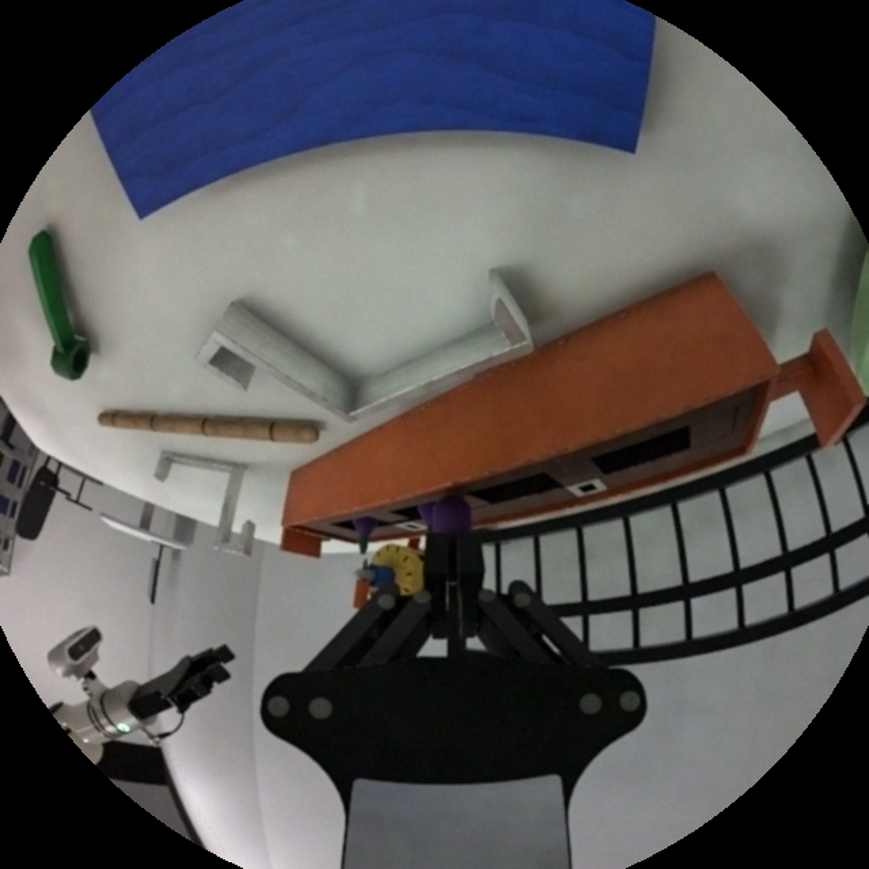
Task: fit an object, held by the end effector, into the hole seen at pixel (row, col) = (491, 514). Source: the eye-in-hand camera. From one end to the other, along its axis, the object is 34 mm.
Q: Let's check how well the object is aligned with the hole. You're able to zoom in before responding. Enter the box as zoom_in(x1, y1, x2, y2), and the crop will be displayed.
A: zoom_in(210, 320, 600, 710)
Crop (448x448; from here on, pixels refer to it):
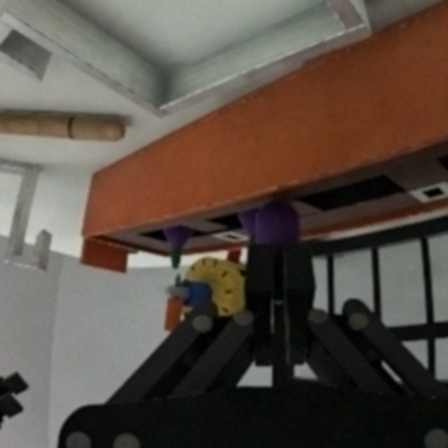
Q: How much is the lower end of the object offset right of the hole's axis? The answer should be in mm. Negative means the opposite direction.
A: -25
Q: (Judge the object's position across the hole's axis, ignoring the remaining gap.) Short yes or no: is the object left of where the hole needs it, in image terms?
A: Yes
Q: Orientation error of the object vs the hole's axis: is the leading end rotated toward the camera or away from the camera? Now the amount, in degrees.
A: away, 12°
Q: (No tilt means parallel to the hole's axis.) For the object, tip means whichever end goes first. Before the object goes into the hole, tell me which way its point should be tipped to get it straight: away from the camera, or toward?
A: Toward
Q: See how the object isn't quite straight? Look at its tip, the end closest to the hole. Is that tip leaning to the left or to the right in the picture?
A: Left
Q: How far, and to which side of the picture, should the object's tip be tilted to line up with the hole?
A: 2° to the right
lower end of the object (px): (277, 208)
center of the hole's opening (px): (349, 196)
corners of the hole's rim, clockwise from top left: (288, 199), (383, 174), (408, 191), (322, 213)
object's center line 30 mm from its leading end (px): (278, 290)
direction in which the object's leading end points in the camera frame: [0.02, -0.76, 0.65]
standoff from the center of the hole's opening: 3 mm
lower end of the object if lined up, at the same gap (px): (349, 205)
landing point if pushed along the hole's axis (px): (277, 198)
